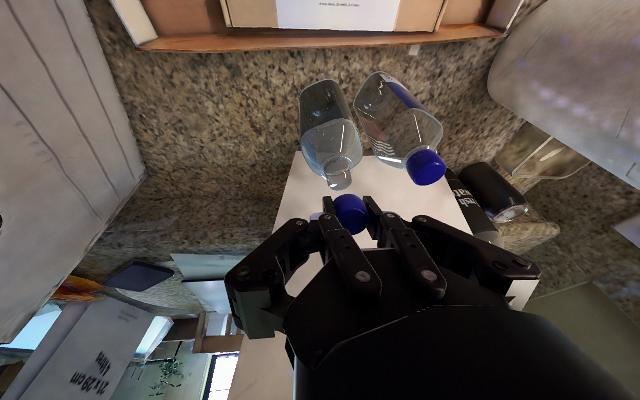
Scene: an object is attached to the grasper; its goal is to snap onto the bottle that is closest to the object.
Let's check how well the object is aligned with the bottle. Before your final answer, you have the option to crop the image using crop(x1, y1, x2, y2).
crop(280, 150, 390, 260)
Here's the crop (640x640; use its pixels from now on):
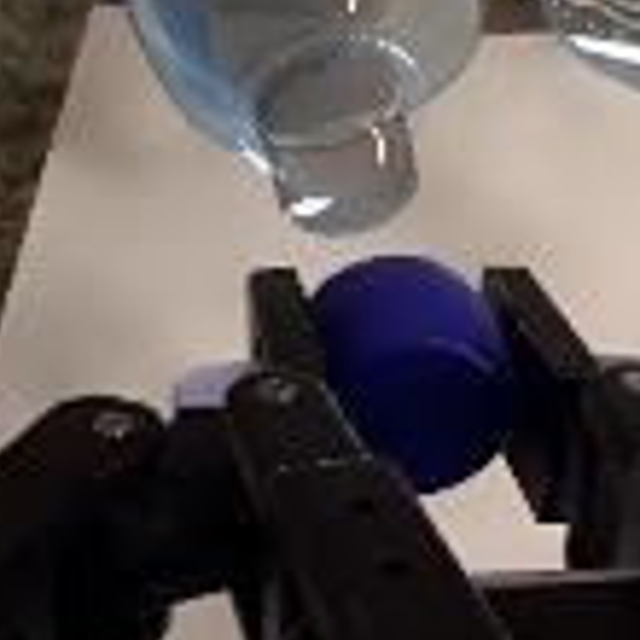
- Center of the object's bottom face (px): [387, 332]
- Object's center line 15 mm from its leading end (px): [404, 395]
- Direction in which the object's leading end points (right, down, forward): [-0.04, -0.55, 0.83]
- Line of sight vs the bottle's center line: 45 degrees
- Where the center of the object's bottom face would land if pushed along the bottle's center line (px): [360, 214]
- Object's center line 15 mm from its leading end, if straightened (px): [406, 414]

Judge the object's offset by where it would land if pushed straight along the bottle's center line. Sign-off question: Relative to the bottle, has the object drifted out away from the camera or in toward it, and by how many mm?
Out away from the camera, 6.8 mm

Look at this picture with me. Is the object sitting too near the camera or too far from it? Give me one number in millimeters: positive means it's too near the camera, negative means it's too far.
-6.8 mm

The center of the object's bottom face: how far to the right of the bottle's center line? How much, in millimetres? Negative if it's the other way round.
1.2

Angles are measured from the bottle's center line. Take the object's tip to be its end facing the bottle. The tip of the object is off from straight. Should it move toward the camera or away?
toward

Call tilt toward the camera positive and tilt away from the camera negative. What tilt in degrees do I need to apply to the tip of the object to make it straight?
+15°
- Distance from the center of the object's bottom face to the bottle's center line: 6.9 mm
